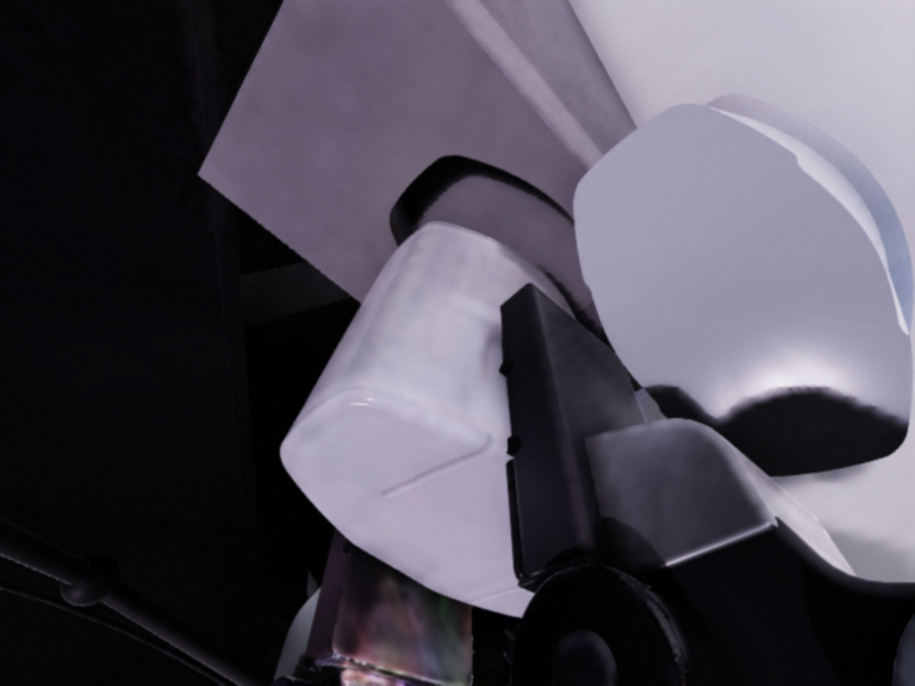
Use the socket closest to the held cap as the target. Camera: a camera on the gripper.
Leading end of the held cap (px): (489,322)
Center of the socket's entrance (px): (501,270)
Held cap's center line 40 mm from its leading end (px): (463,491)
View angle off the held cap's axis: 33.4°
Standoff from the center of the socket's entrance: 13.1 mm
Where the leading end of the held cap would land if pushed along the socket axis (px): (494,288)
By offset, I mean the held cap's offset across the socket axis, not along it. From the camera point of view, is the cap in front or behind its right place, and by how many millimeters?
Behind, 4.7 mm
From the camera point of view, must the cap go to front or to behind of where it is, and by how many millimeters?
To front, 4.7 mm
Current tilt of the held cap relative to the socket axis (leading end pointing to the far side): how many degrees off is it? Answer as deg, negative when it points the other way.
3.8
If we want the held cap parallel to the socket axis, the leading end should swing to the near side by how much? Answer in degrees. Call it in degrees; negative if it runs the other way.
3.8
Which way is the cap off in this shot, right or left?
It's off to the left.
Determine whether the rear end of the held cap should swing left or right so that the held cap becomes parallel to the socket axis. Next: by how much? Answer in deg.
Left, 0.6°
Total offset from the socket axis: 4.7 mm
